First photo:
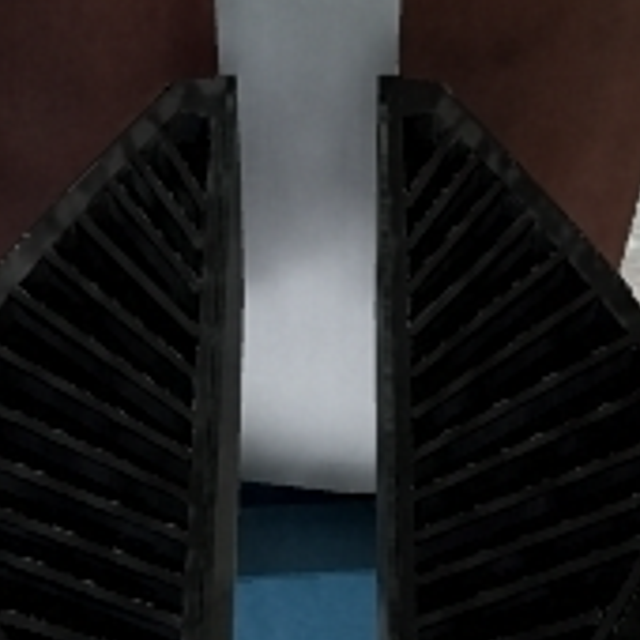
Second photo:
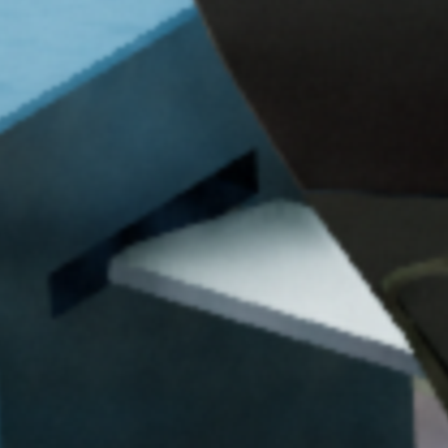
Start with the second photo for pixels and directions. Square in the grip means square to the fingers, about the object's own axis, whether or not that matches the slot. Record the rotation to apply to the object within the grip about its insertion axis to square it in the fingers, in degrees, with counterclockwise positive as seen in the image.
+6°
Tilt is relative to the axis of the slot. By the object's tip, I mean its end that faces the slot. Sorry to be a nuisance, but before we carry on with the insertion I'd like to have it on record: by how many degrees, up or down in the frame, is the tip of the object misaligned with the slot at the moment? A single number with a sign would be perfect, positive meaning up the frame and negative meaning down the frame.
-2°
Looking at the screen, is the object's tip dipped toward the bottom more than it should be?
Yes
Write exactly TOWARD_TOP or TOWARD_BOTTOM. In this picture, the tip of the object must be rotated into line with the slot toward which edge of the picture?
TOWARD_TOP
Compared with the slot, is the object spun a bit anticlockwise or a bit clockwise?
clockwise
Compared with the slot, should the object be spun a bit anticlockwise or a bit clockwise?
anticlockwise
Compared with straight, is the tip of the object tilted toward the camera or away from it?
The tip is tilted 3° toward the camera.
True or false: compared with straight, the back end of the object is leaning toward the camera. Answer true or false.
false
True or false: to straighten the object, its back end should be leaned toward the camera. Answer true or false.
true
